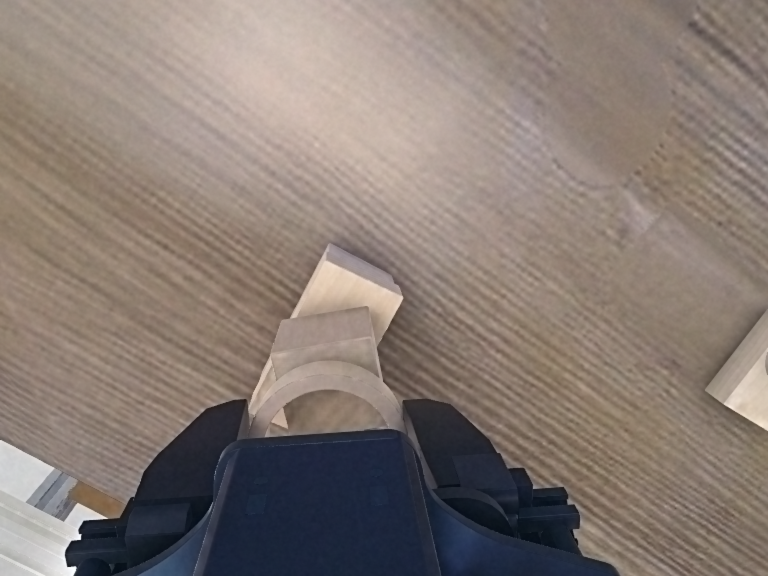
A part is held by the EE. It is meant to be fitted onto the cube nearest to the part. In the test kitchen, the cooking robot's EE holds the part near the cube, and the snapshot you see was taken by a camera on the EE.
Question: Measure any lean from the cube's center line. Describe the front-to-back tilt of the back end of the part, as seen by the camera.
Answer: Leaning toward the camera
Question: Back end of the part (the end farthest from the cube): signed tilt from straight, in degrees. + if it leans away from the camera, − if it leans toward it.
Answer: -8°
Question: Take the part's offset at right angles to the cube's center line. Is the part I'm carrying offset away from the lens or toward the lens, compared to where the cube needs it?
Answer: It's offset away from the lens.
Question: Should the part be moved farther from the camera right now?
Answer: No
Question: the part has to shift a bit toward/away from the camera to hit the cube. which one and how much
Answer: toward, 9 mm
